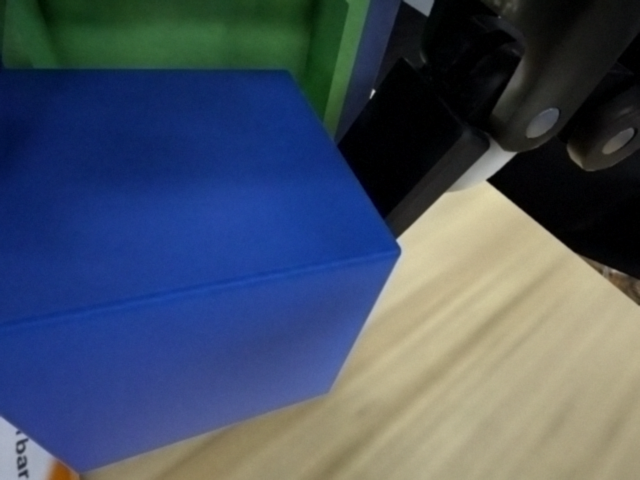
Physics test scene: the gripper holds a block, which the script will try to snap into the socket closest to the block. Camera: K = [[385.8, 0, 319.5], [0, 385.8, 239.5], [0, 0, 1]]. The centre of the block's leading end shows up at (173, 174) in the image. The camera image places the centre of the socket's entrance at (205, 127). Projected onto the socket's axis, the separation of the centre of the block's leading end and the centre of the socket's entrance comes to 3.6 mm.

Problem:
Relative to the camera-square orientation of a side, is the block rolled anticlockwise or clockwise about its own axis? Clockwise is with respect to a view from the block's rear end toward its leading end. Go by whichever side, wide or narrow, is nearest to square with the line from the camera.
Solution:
clockwise

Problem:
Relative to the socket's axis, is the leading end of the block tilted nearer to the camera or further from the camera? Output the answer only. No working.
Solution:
further

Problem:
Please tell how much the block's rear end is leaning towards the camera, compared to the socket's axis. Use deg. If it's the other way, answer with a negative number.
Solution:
4.2

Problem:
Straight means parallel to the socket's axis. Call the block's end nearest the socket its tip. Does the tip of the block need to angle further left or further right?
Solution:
Further right

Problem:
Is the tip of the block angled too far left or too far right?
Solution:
Too far left

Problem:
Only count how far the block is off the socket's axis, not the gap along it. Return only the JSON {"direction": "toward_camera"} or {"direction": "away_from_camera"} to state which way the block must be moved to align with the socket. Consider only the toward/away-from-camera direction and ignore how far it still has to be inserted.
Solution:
{"direction": "toward_camera"}

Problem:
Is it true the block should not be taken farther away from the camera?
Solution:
Yes

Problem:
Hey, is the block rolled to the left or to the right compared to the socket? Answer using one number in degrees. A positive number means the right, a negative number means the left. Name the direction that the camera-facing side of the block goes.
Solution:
1.1

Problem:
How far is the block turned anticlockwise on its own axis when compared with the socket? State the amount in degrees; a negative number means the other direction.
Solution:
-1.1

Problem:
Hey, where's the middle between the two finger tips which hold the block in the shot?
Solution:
(176, 234)

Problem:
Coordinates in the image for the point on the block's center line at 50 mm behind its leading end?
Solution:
(213, 376)

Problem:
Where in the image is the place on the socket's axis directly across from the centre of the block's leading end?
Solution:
(207, 138)

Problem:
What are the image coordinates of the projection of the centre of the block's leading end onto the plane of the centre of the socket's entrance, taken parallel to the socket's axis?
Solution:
(171, 163)
